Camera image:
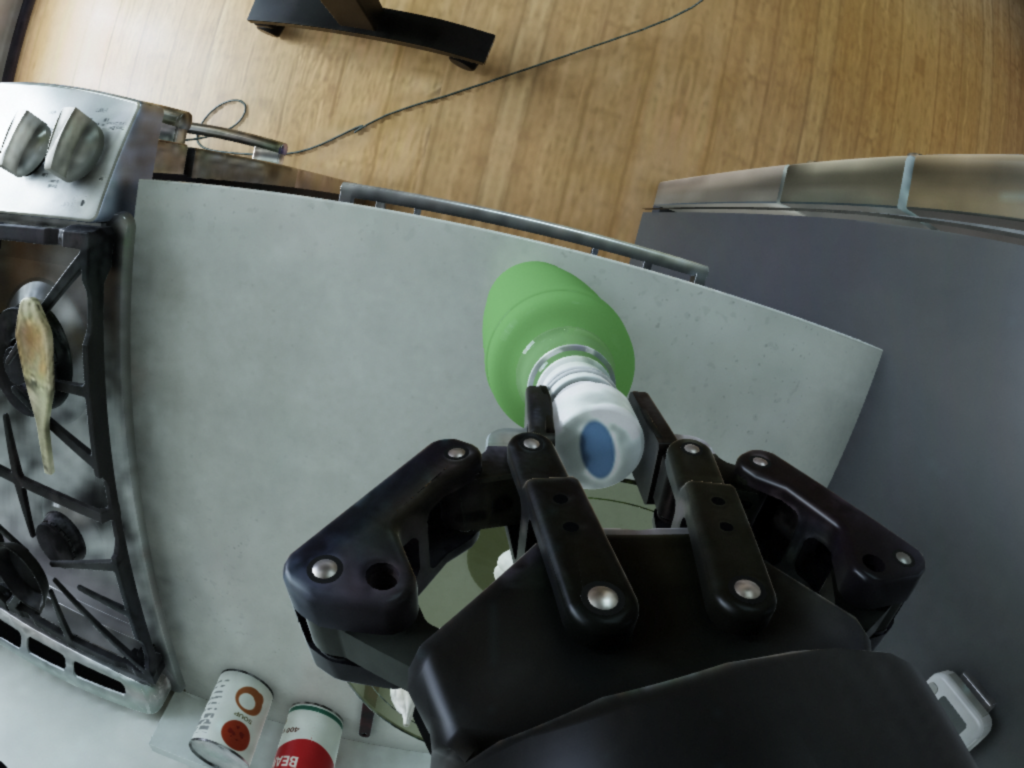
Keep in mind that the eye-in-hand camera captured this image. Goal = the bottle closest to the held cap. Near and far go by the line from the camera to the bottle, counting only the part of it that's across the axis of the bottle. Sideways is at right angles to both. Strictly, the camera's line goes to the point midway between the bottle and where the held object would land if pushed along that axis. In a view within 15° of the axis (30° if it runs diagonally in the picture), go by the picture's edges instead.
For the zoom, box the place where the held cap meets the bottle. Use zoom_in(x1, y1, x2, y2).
zoom_in(510, 330, 660, 480)
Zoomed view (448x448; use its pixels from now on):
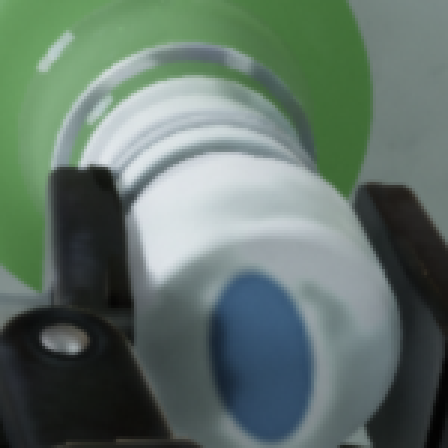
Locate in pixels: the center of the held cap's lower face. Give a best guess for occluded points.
[237, 282]
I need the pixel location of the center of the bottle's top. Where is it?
[219, 247]
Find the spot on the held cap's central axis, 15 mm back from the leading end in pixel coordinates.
[259, 350]
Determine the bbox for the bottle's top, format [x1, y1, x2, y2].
[103, 137, 331, 351]
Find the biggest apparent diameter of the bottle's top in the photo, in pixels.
231 px
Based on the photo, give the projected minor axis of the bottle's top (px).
209 px
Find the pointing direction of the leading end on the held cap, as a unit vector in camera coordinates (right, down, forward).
[-0.01, -0.39, 0.92]
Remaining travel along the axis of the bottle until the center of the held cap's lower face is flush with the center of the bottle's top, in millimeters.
4 mm
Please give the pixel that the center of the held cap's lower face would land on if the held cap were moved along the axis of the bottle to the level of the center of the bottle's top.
[231, 269]
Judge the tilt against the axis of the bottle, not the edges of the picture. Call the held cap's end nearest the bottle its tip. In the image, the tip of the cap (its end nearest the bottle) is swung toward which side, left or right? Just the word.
right
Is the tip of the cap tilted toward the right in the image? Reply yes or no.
yes
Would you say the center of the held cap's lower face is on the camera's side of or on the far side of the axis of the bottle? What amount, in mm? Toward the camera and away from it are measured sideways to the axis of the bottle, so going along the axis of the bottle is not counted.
far side, 3 mm
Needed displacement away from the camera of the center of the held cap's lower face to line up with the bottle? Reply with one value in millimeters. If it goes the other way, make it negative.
-3
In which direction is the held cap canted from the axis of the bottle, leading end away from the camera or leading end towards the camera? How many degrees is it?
towards, 2°
